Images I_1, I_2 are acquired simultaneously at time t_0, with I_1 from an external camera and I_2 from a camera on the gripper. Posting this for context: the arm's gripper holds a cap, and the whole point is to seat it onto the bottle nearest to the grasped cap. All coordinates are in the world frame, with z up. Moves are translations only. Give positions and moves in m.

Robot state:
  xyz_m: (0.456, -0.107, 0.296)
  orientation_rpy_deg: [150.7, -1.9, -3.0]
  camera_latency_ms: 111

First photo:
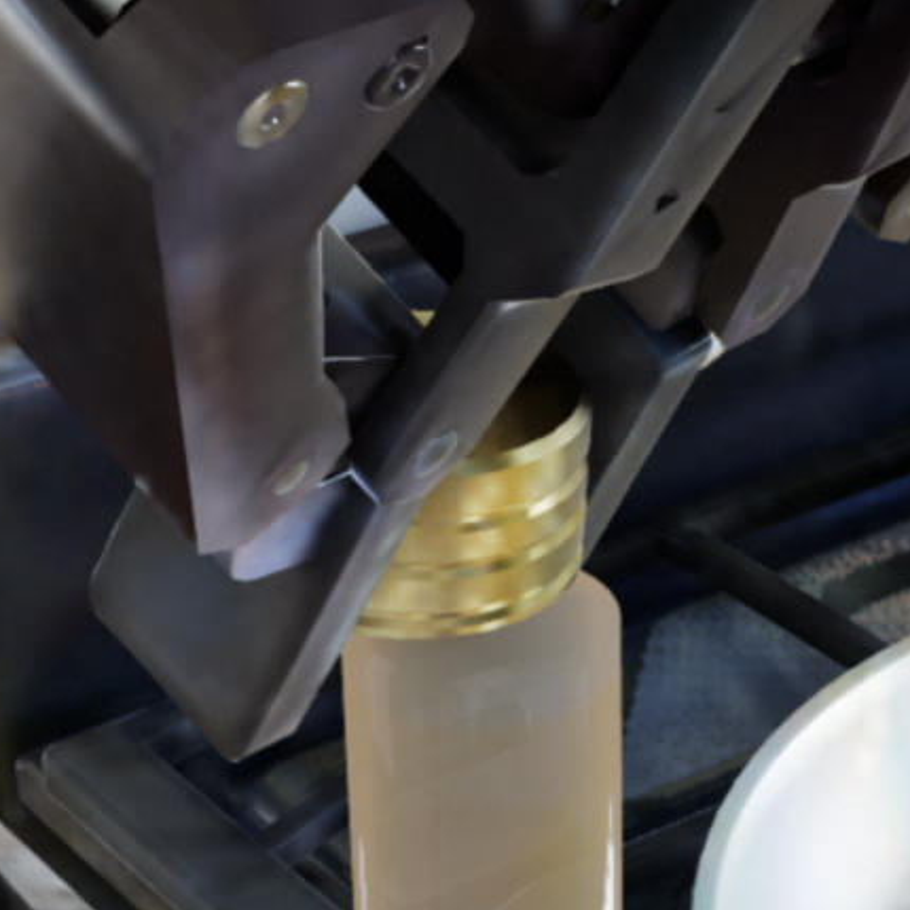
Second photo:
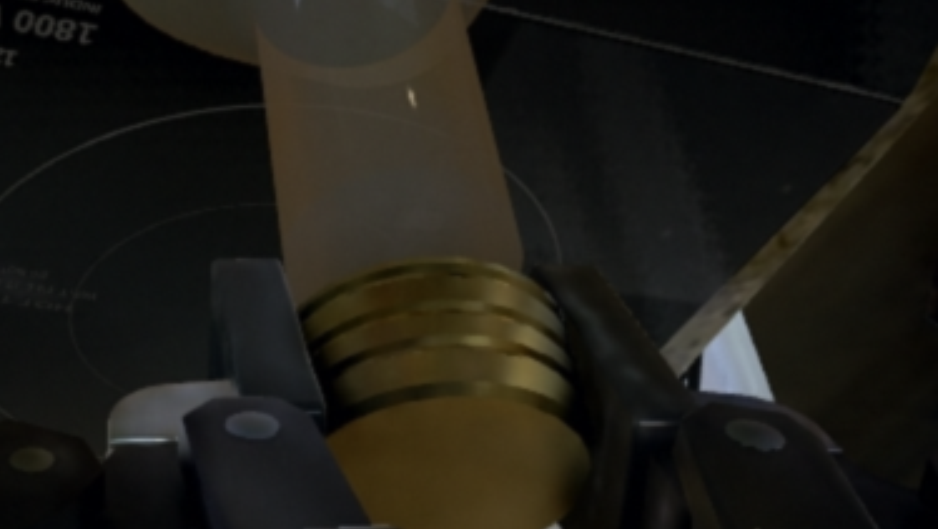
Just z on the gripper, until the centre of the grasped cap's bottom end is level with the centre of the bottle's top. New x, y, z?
(0.456, -0.107, 0.291)
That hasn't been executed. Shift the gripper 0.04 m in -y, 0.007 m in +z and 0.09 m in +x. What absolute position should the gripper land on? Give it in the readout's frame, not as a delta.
(0.546, -0.147, 0.303)
